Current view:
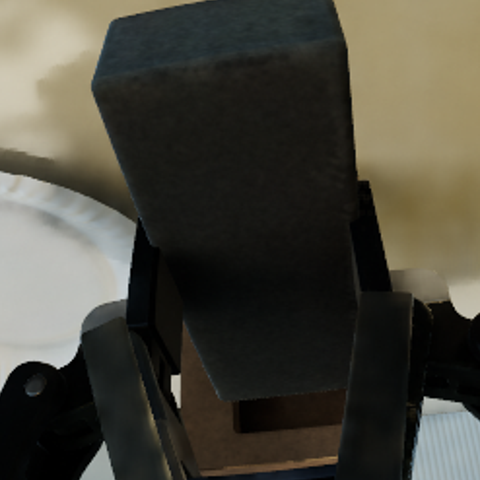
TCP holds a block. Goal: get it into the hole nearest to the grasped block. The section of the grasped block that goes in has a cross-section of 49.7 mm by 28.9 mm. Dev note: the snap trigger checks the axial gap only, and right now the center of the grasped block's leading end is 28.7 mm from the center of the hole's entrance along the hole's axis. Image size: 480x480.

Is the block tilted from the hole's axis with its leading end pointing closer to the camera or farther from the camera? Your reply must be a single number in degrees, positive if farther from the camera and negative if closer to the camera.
-3
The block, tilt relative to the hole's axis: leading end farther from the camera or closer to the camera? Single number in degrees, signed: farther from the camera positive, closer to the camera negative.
-3
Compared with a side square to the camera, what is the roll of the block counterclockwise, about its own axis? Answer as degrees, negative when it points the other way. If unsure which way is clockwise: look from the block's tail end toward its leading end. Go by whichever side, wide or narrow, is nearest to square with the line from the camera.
-6
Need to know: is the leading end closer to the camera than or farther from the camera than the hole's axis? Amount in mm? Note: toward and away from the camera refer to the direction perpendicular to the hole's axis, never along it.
2.3 mm closer
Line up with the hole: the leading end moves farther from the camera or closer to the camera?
Farther
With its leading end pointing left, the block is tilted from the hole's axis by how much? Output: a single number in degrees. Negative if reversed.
0
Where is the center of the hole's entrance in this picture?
(299, 391)
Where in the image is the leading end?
(290, 361)
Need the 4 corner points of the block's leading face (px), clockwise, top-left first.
(219, 336), (355, 317), (367, 387), (220, 406)
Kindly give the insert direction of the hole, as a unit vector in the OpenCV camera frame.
[0.09, 0.58, 0.81]
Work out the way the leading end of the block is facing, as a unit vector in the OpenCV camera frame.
[0.10, 0.62, 0.78]
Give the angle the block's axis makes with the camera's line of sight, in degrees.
32
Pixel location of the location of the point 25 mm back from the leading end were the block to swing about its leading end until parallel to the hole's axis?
(281, 322)
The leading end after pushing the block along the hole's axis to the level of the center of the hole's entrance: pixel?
(298, 397)
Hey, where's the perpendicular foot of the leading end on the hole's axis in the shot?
(291, 354)
